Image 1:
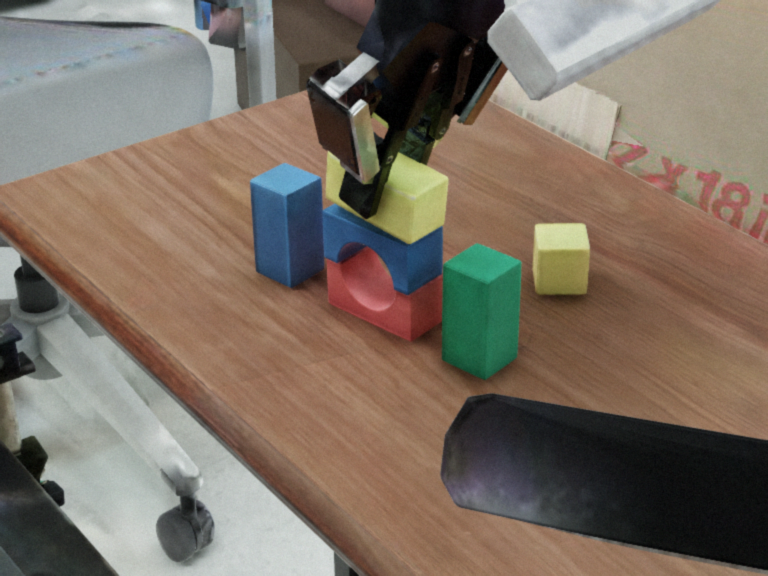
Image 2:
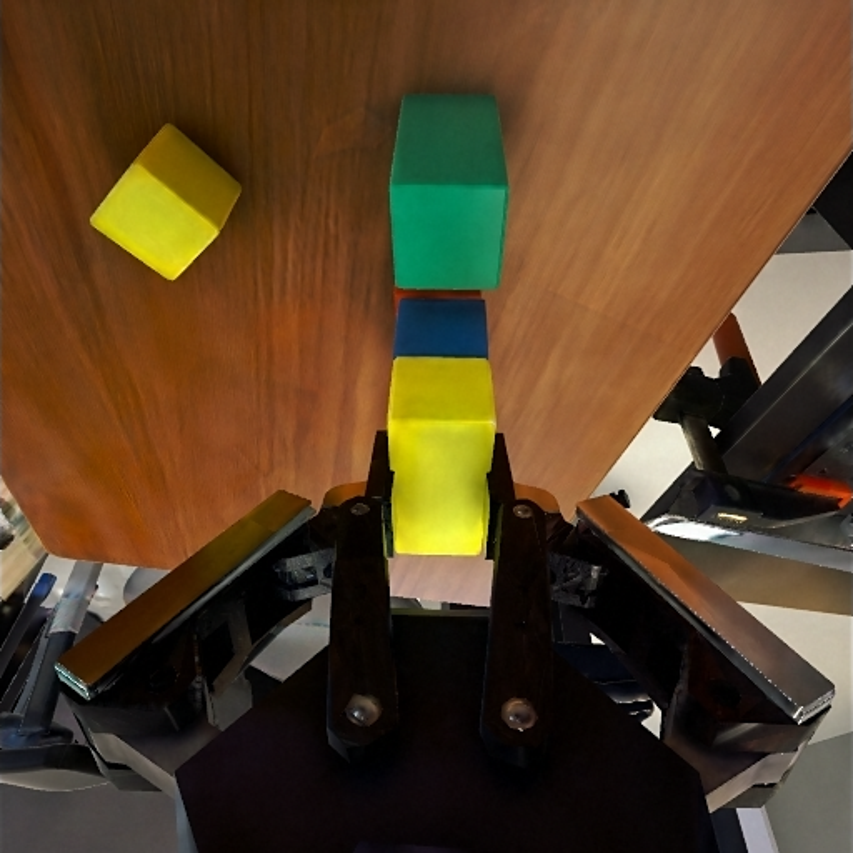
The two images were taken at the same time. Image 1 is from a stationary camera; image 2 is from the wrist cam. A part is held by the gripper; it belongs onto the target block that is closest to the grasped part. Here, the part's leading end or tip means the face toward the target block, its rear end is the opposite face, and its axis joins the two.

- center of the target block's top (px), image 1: (382, 217)
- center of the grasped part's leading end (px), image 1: (384, 211)
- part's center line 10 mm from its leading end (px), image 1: (385, 195)
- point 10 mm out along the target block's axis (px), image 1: (381, 200)
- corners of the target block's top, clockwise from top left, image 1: (320, 209), (358, 189), (444, 225), (407, 247)
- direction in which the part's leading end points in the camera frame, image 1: [-0.06, 0.81, 0.59]
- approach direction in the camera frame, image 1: [0.01, 0.85, 0.53]
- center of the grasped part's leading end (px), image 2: (439, 429)
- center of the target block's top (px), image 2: (439, 423)
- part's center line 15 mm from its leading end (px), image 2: (439, 461)
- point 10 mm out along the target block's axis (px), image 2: (438, 446)
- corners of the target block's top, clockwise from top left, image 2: (391, 355), (490, 357), (477, 477), (399, 475)
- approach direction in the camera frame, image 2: [0.03, -0.75, 0.66]
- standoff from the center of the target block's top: 0.4 cm
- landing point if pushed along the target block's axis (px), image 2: (439, 420)
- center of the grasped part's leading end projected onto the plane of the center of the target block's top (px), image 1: (384, 218)
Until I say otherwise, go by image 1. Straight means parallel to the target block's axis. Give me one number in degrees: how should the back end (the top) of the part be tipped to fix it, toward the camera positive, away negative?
-4°
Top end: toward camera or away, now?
toward
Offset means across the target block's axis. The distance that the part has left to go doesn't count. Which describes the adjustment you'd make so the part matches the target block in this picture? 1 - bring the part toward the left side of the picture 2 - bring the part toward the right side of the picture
1
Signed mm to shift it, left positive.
1 mm
